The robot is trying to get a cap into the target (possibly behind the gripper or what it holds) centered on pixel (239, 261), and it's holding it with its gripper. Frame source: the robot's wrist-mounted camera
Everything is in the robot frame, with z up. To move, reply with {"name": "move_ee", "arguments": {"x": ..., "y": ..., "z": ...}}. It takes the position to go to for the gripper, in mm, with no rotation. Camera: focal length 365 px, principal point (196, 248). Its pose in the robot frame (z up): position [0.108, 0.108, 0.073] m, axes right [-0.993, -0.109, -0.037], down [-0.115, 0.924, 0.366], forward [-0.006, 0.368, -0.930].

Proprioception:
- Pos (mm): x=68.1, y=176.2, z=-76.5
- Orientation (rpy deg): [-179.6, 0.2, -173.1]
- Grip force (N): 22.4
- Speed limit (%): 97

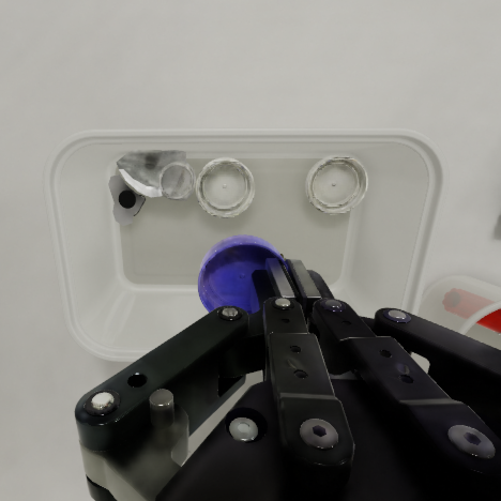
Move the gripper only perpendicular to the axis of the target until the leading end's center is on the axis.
{"name": "move_ee", "arguments": {"x": 70.0, "y": 171.2, "z": -76.5}}

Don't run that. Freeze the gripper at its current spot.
{"name": "move_ee", "arguments": {"x": 68.1, "y": 176.2, "z": -76.5}}
